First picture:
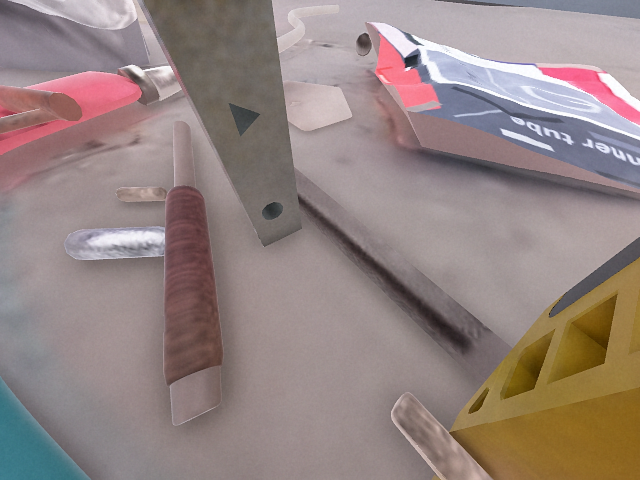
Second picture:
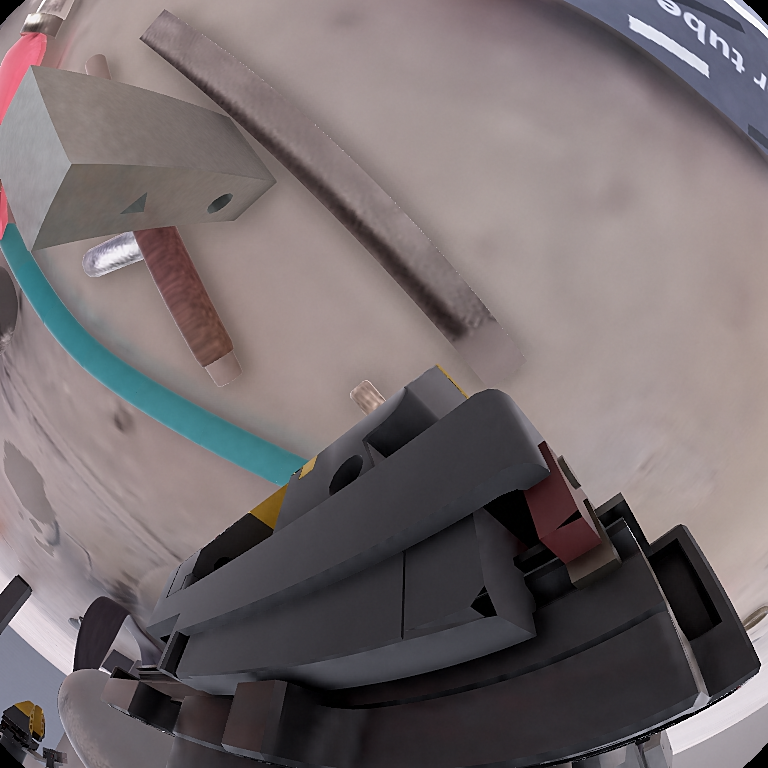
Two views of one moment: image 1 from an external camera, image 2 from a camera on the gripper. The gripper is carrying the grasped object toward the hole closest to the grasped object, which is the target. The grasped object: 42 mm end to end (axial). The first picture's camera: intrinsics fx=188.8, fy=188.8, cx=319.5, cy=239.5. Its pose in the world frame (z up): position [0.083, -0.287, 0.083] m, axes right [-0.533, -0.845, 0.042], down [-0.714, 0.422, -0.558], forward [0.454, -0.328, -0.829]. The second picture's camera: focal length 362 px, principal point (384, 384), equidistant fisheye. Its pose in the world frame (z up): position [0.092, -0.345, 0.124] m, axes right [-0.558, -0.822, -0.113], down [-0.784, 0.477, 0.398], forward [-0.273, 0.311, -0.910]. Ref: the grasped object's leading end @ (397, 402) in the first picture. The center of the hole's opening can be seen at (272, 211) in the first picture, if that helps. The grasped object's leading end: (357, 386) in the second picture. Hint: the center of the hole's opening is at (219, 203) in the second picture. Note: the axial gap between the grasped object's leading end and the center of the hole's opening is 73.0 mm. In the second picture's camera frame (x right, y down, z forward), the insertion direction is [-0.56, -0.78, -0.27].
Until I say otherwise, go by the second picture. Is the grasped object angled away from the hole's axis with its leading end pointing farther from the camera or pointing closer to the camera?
farther
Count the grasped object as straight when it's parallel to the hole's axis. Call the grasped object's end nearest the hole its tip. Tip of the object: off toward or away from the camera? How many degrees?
Away, 14°
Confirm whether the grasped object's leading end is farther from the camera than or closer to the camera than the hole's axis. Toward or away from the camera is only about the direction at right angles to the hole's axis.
farther
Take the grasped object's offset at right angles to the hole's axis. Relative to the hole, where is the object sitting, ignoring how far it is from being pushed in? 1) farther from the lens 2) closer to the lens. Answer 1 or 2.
1
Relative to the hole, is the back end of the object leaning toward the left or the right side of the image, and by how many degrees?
Toward the right side, 4 degrees
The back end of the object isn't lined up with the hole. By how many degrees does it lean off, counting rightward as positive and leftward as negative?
+4°
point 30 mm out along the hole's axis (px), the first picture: (309, 267)
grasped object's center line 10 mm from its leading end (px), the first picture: (437, 446)
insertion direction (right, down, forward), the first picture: [-0.53, -0.71, 0.45]
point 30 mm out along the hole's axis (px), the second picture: (272, 278)
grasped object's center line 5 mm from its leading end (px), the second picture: (367, 398)
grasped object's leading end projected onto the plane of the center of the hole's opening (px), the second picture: (225, 202)
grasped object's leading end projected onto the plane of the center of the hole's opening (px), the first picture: (275, 214)
